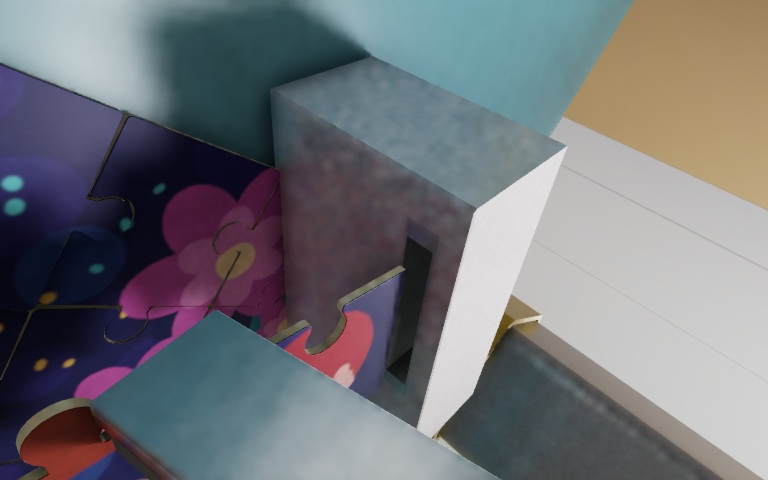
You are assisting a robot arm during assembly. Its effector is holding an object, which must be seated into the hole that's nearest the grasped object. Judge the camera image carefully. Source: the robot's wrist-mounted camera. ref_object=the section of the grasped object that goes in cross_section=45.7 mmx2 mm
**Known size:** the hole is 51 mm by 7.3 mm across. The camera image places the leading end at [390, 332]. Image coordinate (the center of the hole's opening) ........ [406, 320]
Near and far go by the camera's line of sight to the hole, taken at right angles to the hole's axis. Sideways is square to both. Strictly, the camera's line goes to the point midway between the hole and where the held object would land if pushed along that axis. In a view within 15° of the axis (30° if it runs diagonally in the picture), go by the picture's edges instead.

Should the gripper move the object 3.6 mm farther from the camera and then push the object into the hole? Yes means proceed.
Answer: No. That move goes the wrong way. Tilt the object's back end 5° down in the image, pivoting on its leading end. Move the object 3.6 mm closer to the camera. Then slide it straight in.
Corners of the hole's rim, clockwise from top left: [407, 235], [432, 253], [405, 385], [386, 369]
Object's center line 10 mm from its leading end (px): [360, 352]
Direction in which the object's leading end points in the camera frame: [0.73, -0.37, 0.58]
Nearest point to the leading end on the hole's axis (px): [396, 327]
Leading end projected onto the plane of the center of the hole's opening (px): [400, 324]
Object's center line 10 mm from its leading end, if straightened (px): [362, 355]
